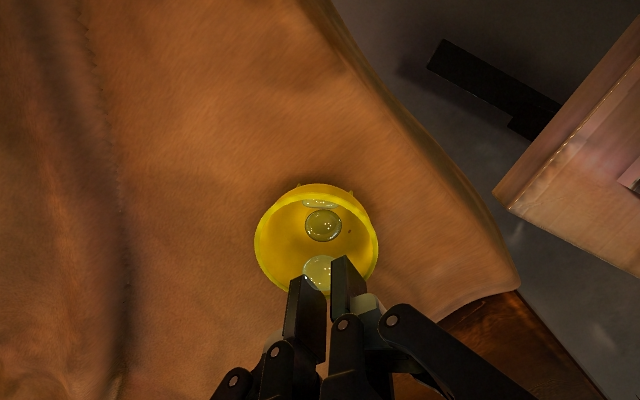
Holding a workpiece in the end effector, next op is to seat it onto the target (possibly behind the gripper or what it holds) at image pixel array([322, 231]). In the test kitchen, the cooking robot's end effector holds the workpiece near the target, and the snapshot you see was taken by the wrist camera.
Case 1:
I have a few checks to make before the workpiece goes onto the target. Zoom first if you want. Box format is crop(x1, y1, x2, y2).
crop(270, 200, 370, 300)
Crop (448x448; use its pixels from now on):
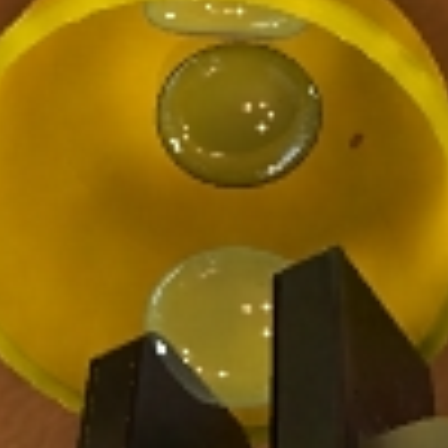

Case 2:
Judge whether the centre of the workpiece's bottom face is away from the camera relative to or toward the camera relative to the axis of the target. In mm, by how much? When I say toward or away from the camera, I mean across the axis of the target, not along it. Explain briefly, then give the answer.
Leading end at [240, 312], target at [233, 139]
Gap along the axis ≈ 21.3 mm
Pushed straight on, it lands at [254, 207]
Its miss has a component of 64.0 px away from the camera
Scale that way ≈ 7.11 px/mm
Offset = 64.0 / 7.11 = 9.0 mm
Answer: Away, 9.0 mm

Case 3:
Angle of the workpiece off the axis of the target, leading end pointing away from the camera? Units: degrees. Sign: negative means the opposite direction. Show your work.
Leading end at [240, 312]
10 mm back along its center line: [233, 373]
If it were straight, that would be at [232, 369]
The difference has a component of 3.2 px away from the camera
At about 7.71 px/mm, that's 3.2 / 7.71 = 0.4 mm
Its back end leans asin(0.4 / 10) = 2° that way, so its leading end points toward the camera
Answer: -2

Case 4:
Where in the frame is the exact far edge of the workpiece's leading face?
[229, 382]

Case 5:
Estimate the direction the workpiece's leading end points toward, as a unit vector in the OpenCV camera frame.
[0.08, -0.46, 0.88]
